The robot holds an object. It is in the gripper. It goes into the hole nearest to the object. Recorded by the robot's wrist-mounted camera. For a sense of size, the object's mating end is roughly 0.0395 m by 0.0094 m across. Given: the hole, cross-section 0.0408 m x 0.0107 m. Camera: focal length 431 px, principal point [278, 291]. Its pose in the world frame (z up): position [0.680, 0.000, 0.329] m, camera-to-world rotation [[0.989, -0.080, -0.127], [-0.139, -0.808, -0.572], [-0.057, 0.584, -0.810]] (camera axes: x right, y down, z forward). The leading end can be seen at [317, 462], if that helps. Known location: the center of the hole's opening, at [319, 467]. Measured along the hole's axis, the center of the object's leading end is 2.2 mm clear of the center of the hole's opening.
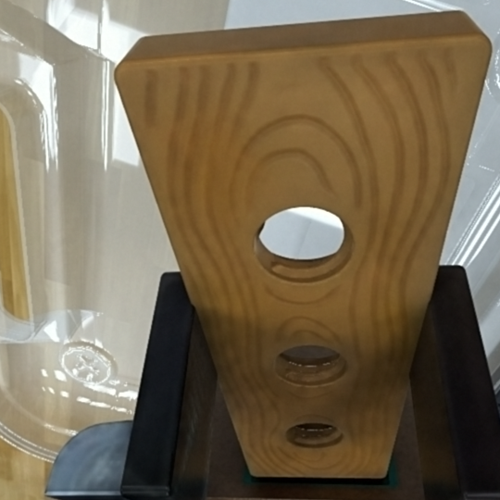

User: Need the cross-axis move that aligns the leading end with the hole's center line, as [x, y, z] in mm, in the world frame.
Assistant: [0.5, 0.0, 0.2]

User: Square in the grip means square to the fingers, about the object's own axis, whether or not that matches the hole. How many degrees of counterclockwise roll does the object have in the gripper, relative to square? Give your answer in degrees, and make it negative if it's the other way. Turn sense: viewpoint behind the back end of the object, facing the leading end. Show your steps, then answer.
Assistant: Across its leading end, its midline runs from [252, 461] to [383, 462]
Square in the fingers, that would run from [252, 461] to [383, 462]
So it's rolled about 0°
Final answer: 0

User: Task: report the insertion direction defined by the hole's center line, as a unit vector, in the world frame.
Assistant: [-0.06, -1.00, 0.00]

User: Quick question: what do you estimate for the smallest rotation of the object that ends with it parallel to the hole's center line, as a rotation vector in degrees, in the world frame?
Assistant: [-11, 1, 0]

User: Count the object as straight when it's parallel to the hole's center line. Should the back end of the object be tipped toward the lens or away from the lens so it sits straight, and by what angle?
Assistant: Away from the lens, 11°

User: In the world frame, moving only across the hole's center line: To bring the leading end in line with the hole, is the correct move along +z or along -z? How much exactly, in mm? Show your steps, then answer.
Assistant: Move right ≈ 0.5 mm, along [1.00, -0.06, -0.02]
Move farther from the camera ≈ -0.2 mm, along [-0.02, 0.00, -1.00]
z: 0.5 × -0.02 + -0.2 × -1.0 = 0.2 mm
Final answer: +z, 0.2 mm

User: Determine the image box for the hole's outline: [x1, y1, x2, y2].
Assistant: [250, 450, 390, 485]

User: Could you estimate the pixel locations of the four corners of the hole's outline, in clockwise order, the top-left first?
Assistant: [254, 450], [385, 452], [390, 485], [250, 482]

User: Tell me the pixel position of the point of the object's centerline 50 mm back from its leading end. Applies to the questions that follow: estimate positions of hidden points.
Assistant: [312, 369]

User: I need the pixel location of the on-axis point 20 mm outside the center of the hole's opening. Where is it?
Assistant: [317, 425]

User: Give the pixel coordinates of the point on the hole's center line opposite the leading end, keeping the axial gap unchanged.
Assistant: [318, 463]

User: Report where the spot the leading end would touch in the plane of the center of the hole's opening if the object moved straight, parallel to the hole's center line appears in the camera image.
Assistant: [317, 466]

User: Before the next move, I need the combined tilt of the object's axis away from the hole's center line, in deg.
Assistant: 11 degrees
